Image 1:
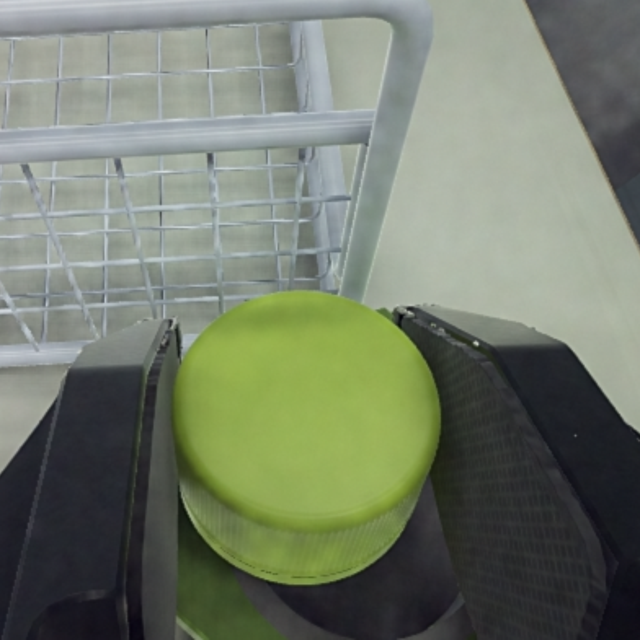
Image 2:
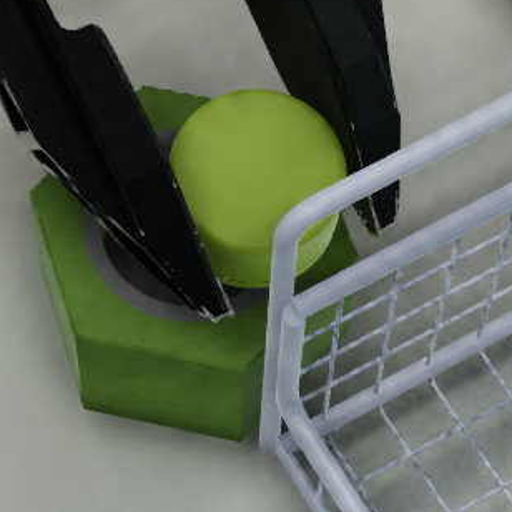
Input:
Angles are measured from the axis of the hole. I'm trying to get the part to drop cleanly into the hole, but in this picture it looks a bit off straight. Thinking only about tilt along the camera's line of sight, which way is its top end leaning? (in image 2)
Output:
Toward the camera
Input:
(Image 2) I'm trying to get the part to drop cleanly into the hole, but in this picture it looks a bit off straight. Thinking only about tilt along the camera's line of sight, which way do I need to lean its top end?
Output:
Away from the camera
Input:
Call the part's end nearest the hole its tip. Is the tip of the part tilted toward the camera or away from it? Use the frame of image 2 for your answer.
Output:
away
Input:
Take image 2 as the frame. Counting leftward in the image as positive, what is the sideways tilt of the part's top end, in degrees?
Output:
-3°
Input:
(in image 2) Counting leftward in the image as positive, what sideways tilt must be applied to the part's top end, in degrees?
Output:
3°
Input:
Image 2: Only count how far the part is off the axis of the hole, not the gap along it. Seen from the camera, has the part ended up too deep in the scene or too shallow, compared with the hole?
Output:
Too deep
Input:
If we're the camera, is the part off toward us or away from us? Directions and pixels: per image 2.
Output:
away from us
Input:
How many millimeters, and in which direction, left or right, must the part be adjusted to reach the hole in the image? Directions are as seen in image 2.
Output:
9.8 mm, left
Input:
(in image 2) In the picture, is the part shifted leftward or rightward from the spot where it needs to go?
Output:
It's shifted rightward.
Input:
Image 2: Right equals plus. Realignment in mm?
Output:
-9.8 mm
